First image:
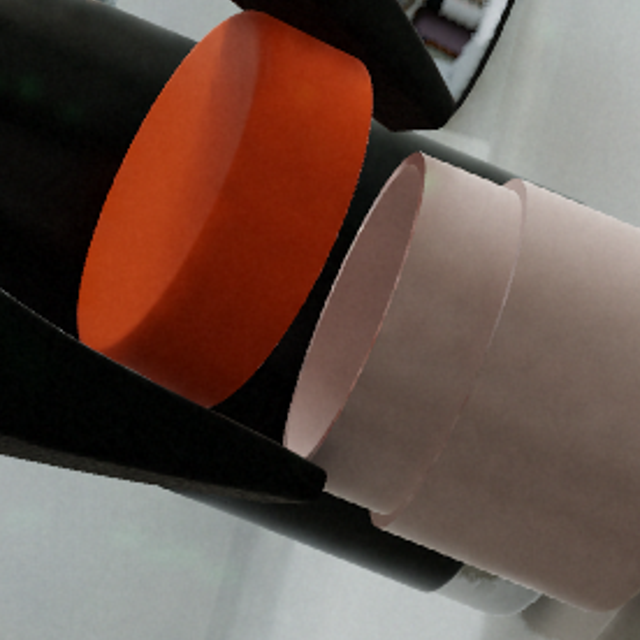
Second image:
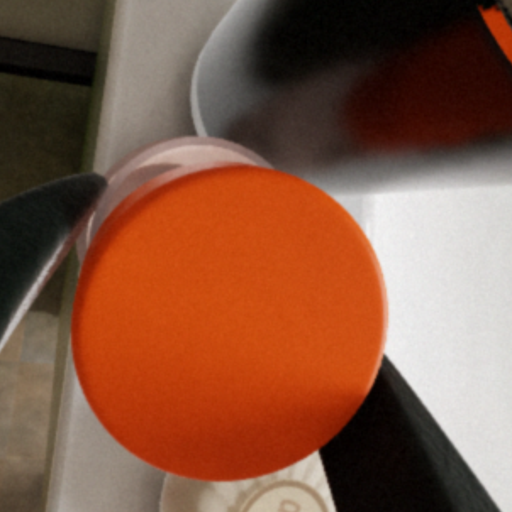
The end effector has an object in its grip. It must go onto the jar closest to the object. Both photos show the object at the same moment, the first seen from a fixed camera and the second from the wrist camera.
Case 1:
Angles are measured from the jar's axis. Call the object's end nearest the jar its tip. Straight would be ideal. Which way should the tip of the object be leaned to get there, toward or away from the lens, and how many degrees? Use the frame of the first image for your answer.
Toward the lens, 8°
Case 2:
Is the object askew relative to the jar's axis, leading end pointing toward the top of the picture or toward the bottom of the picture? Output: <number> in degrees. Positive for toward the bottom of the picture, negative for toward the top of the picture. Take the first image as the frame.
3
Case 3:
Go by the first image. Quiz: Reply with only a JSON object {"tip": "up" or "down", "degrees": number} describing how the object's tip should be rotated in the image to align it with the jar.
{"tip": "up", "degrees": 3}
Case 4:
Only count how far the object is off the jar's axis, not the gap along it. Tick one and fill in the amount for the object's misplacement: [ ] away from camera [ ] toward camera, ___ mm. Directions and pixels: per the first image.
Toward camera, 7.0 mm
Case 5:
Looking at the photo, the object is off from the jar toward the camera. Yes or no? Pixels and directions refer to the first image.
Yes
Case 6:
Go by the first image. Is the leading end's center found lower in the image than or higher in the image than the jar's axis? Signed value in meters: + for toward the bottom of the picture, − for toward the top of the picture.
-0.0064
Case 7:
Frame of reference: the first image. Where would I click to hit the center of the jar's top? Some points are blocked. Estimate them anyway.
(352, 314)
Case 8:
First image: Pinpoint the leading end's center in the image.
(274, 233)
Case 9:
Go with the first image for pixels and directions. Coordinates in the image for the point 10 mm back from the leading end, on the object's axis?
(213, 204)
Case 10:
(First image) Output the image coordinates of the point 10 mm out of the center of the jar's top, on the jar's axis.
(289, 288)
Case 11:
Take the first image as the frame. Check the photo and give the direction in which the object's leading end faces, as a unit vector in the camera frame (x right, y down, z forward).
[0.86, 0.40, 0.30]
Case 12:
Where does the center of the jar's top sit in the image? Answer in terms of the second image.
(201, 246)
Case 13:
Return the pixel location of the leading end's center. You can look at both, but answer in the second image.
(218, 299)
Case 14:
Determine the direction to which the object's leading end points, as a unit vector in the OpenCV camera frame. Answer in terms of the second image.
[-0.16, -0.09, 0.98]
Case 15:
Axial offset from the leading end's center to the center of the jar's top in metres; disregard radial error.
0.0161 m
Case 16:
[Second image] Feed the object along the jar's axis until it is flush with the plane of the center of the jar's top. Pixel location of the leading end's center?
(200, 288)
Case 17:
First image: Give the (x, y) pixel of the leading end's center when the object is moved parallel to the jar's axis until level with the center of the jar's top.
(377, 275)
